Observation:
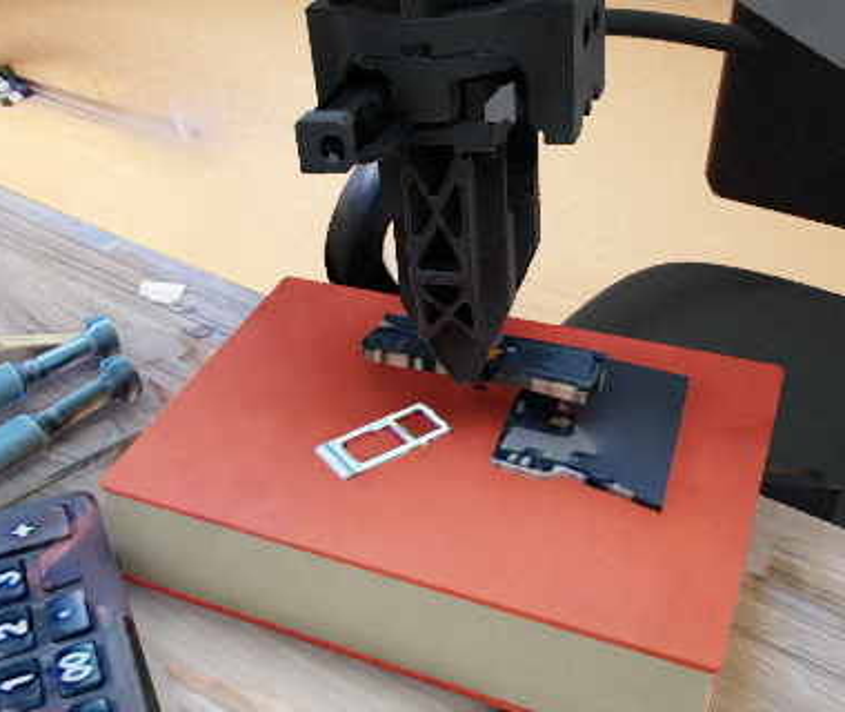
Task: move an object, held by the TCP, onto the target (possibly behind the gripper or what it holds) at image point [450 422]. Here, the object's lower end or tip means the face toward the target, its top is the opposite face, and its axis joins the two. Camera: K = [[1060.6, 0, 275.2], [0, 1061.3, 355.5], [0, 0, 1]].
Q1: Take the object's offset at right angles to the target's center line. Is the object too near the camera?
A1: No

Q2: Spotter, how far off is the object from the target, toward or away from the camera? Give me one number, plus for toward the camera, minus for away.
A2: -10.5 mm

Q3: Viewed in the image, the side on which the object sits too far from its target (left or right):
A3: Right

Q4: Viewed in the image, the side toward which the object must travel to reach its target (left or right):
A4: Left

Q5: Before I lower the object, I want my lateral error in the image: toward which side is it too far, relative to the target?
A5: The right.
